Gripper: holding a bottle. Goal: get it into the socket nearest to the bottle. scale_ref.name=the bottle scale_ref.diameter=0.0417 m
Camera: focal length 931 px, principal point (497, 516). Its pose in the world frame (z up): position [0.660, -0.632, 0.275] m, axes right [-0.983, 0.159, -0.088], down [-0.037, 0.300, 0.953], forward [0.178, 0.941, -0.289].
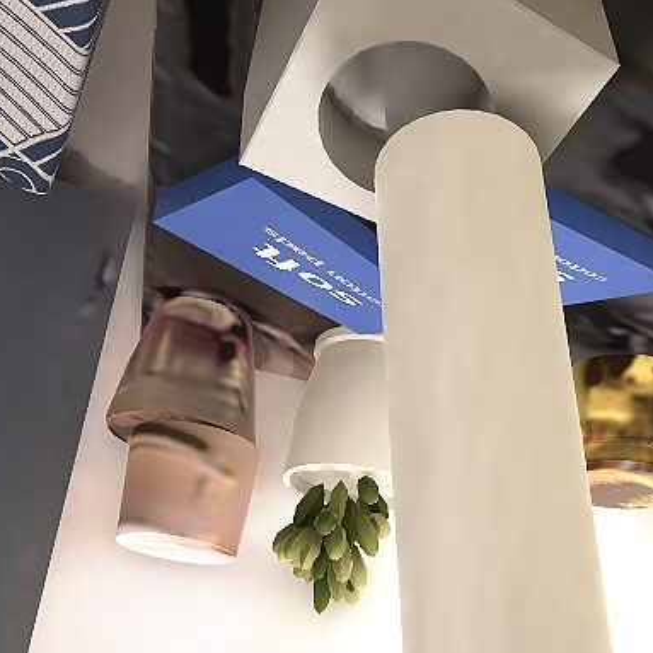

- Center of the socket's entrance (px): (407, 126)
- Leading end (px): (458, 175)
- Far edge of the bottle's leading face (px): (461, 231)
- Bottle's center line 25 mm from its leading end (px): (466, 256)
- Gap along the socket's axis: 5 mm
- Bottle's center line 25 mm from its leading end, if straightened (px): (466, 244)
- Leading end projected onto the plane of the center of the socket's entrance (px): (456, 162)
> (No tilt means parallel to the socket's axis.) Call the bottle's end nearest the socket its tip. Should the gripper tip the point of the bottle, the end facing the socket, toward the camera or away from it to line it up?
Away from it
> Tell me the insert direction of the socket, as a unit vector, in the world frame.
[0.22, 0.23, -0.95]
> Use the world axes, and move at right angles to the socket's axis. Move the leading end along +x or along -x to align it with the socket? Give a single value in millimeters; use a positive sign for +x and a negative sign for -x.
10
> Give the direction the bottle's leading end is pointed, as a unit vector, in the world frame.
[0.20, 0.07, -0.98]
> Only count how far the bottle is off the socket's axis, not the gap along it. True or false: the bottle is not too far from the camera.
False
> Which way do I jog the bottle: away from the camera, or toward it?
toward
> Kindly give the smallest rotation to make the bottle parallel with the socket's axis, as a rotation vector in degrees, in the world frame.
[9, -2, 2]
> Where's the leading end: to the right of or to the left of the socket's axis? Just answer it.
Right
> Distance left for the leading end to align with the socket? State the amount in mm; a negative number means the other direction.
11
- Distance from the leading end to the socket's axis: 16 mm
